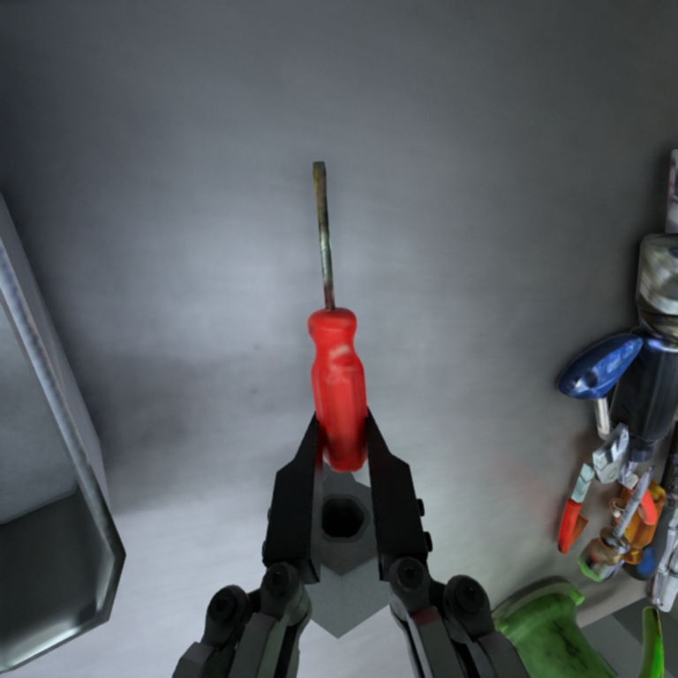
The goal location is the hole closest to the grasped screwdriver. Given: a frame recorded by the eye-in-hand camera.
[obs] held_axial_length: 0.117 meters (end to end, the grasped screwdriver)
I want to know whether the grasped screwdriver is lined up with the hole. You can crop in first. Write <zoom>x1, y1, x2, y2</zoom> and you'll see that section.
<zoom>200, 270, 550, 620</zoom>
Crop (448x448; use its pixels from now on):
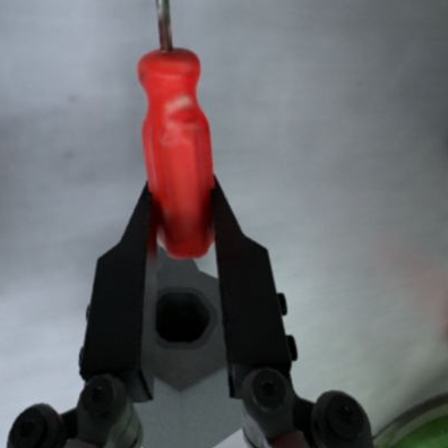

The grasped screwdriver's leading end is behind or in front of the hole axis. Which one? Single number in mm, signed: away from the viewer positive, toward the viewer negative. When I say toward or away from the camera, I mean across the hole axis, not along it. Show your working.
Leading end at (188, 245), hole at (180, 315)
Gap along the axis ≈ 30.8 mm
Pushed straight in, it lands at (184, 314)
Its miss has a component of 1.4 px away from the viewer
Scale that way ≈ 2.35 px/mm
Offset = 1.4 / 2.35 = 0.6 mm
So: 0.6

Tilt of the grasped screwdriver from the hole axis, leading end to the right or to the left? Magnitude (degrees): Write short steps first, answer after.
Leading end at (188, 245)
50 mm back along its center line: (173, 110)
If it were straight, that would be at (195, 109)
The difference has a component of 21.6 px to the left
At about 3.33 px/mm, that's 21.6 / 3.33 = 6.5 mm
Its rear end leans asin(6.5 / 50) = 7° that way, so its leading end points to the right
So: Right, 7 degrees
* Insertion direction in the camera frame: [-0.03, 0.94, 0.33]
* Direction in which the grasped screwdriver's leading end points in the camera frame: [0.10, 0.94, 0.32]
